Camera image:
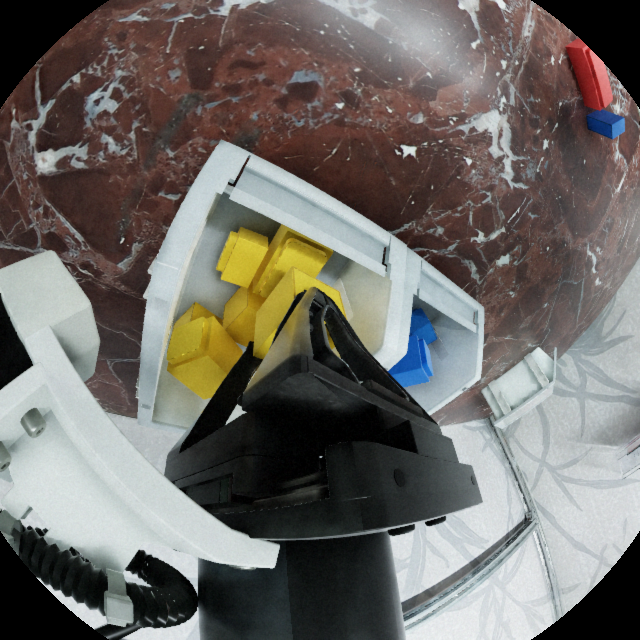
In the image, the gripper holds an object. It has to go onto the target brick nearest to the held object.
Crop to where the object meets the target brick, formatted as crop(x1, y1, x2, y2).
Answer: crop(240, 190, 380, 330)
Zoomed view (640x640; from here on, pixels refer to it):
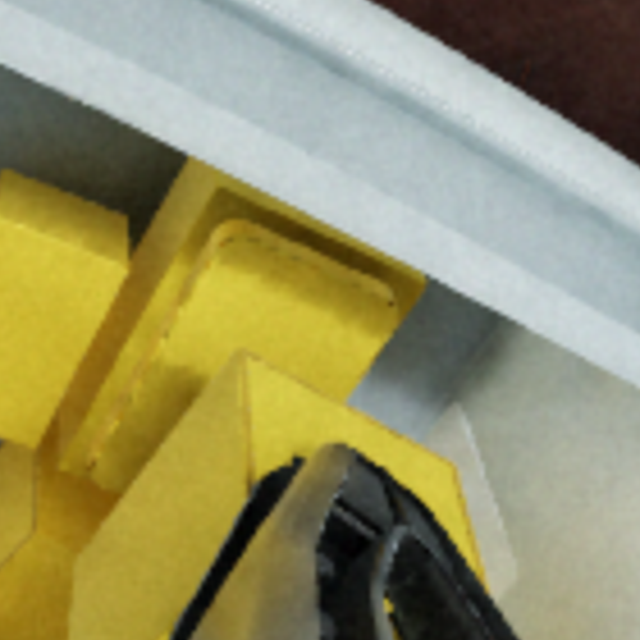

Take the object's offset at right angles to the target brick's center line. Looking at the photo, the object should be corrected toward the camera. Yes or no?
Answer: Yes

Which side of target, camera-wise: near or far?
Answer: Far.

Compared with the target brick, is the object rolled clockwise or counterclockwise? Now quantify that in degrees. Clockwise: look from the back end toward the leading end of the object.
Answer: clockwise, 5 deg

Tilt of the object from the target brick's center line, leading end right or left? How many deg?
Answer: right, 4 deg

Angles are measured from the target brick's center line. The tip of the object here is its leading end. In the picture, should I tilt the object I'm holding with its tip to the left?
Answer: Yes

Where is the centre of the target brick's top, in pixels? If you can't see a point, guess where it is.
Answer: (239, 397)

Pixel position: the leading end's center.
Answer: (260, 513)

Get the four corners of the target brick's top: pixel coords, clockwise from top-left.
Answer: (227, 226), (411, 310), (250, 541), (79, 483)

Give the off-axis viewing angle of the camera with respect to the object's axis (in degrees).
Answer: 40 deg

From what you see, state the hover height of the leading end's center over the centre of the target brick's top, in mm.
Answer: 17 mm

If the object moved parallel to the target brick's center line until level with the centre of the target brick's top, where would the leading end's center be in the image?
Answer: (245, 431)

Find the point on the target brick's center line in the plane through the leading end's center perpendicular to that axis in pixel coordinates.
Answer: (254, 477)

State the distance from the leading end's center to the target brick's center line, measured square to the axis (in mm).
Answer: 6 mm
